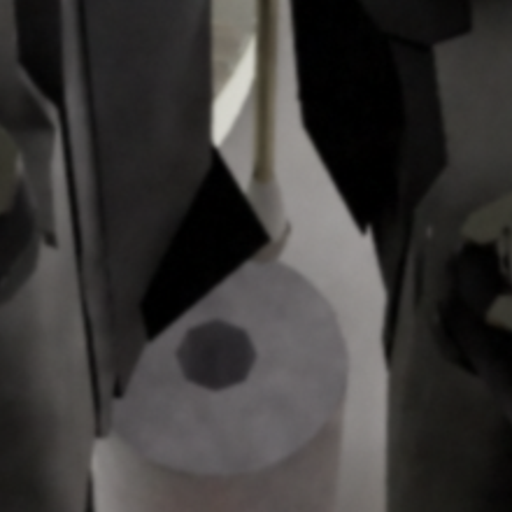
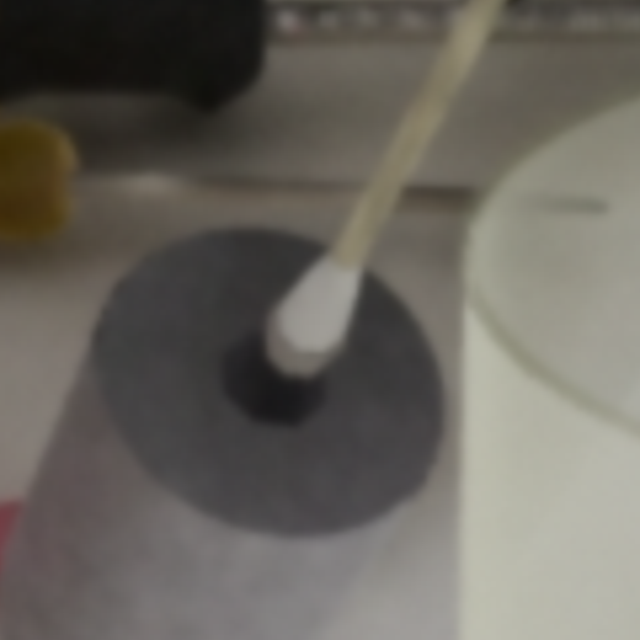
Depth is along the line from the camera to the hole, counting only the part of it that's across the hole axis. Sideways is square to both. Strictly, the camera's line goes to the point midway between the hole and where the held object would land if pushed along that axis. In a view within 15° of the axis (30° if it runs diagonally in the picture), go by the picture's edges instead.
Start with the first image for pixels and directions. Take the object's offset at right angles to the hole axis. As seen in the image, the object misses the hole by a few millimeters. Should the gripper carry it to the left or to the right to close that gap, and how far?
To the left, 4.7 mm

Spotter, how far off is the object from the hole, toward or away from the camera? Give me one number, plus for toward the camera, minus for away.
-4.6 mm

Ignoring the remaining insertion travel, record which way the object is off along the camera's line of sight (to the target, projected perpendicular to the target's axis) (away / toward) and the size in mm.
Away, 4.6 mm

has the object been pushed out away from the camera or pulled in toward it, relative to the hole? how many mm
pushed out away from the camera, 4.6 mm
